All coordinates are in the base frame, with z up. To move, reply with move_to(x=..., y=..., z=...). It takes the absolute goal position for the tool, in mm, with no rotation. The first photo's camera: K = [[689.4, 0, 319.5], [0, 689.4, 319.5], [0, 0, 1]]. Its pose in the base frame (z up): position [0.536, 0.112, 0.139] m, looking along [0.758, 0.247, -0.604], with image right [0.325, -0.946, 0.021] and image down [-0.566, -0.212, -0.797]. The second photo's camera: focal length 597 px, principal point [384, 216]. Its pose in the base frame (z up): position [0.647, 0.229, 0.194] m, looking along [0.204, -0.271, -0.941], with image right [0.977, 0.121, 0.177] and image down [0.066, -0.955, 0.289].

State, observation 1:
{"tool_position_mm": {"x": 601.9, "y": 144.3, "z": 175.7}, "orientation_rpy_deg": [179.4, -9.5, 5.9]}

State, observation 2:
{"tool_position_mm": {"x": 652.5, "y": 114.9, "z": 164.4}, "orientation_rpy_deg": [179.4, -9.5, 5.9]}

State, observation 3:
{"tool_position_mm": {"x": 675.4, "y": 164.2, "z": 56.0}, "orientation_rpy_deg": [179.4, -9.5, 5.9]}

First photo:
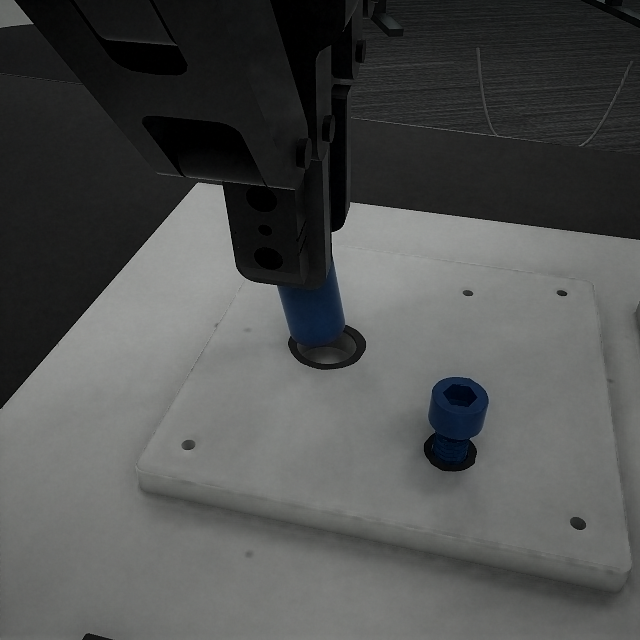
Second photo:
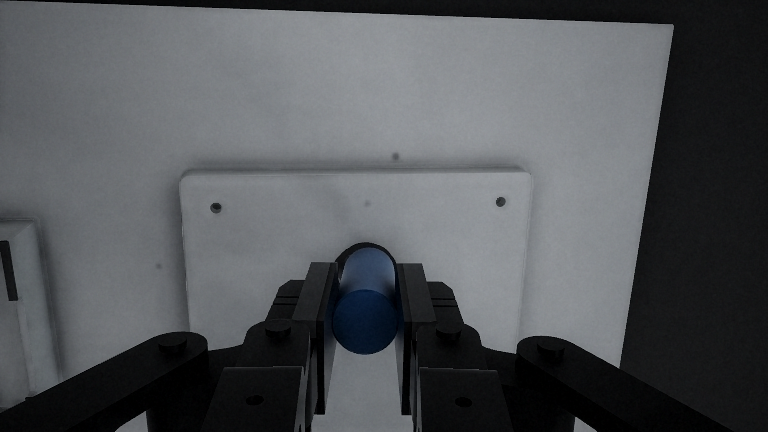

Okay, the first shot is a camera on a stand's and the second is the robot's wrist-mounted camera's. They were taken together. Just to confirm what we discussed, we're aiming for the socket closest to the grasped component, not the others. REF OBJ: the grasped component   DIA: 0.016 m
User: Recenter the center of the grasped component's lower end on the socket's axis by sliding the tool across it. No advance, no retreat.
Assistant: move_to(x=675.0, y=161.2, z=56.0)
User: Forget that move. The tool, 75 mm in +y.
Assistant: move_to(x=675.4, y=239.2, z=56.0)
